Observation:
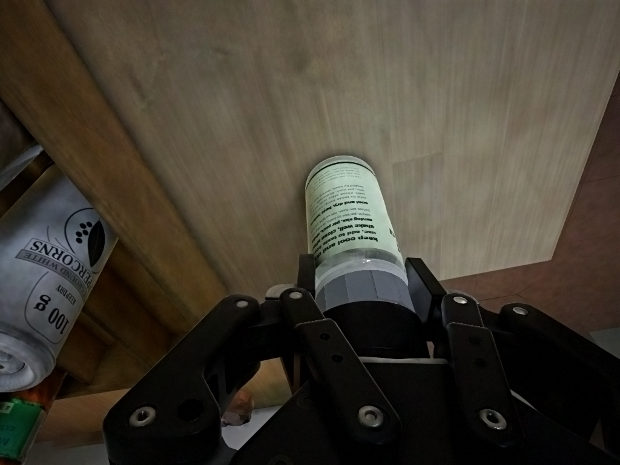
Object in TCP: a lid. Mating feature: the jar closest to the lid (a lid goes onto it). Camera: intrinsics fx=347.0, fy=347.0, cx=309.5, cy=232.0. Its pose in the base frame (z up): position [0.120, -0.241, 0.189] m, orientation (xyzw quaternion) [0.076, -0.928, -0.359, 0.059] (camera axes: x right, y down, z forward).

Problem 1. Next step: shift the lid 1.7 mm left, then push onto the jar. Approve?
Not yet. That move goes the wrong way. Swing the lid's tail end 4 degrees right, pivoting on its leading end. Move the lid 1.7 mm right. Then slide it straight on.

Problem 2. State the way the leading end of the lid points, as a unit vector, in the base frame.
[-0.05, -0.04, -1.00]

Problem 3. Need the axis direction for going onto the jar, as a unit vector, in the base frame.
[0.00, 0.00, -1.00]

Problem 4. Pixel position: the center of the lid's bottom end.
(364, 333)

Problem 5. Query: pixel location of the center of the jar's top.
(367, 327)

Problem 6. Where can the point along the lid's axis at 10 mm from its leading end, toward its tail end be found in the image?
(366, 355)

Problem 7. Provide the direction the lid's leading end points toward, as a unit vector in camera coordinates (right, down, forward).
[0.01, -0.70, 0.72]

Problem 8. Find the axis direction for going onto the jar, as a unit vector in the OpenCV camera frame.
[-0.05, -0.68, 0.73]

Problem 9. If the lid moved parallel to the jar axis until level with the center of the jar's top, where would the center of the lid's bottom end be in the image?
(363, 327)

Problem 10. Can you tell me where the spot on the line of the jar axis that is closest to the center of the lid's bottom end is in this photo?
(368, 332)

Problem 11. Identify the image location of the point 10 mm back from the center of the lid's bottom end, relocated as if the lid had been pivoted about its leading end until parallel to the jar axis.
(368, 355)

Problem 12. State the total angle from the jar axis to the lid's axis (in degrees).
4
